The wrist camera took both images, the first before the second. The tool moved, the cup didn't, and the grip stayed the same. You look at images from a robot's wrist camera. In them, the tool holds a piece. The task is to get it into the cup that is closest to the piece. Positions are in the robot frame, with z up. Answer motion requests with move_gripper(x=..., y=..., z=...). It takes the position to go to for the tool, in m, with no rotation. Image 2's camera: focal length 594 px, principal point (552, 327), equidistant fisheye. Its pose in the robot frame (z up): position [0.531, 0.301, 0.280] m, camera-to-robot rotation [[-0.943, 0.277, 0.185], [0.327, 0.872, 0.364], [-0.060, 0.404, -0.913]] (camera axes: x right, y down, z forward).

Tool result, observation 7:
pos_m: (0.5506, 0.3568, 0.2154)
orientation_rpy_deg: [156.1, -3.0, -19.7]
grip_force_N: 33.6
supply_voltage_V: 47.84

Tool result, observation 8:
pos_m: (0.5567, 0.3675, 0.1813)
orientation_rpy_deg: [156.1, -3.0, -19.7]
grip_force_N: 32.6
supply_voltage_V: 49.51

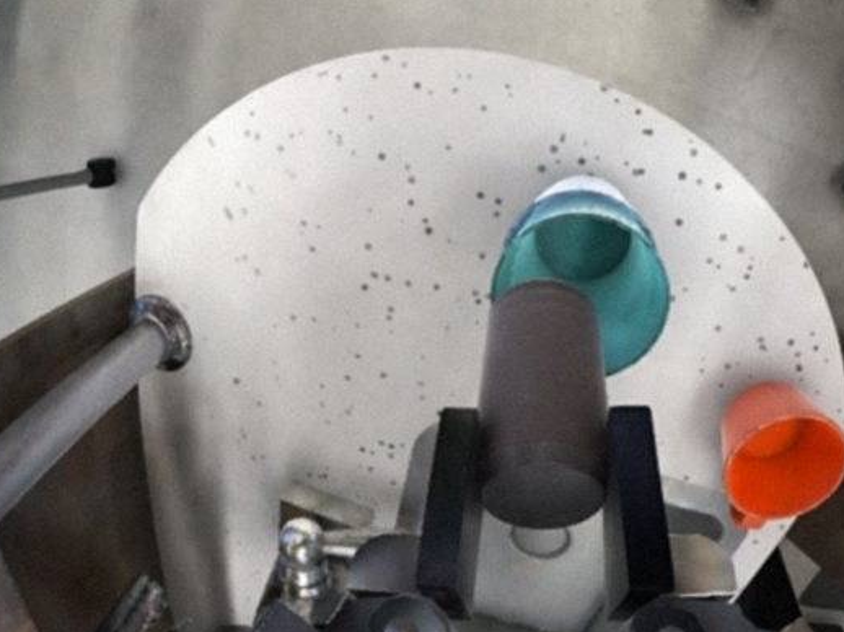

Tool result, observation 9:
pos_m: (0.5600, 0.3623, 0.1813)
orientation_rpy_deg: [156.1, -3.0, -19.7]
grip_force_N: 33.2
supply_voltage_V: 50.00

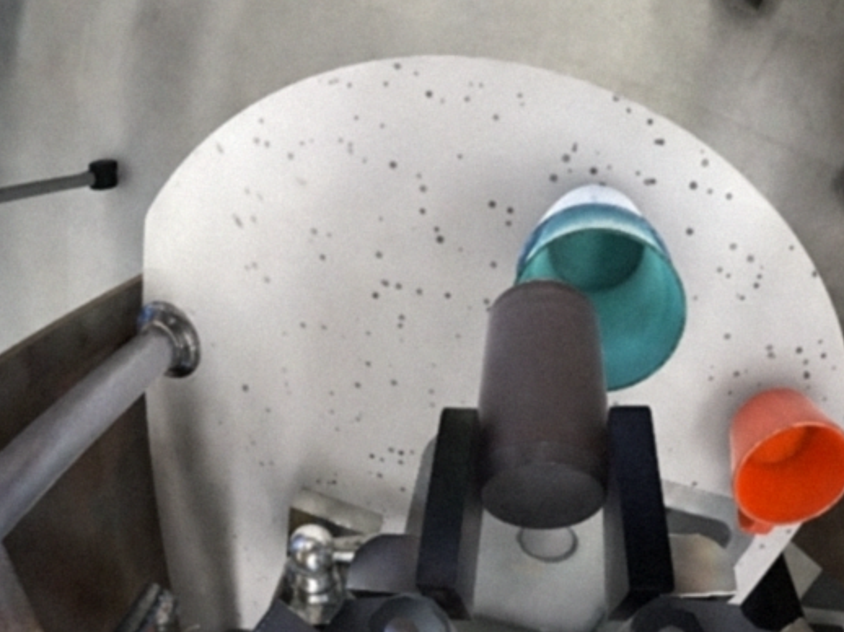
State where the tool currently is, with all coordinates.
(0.5600, 0.3623, 0.1813)
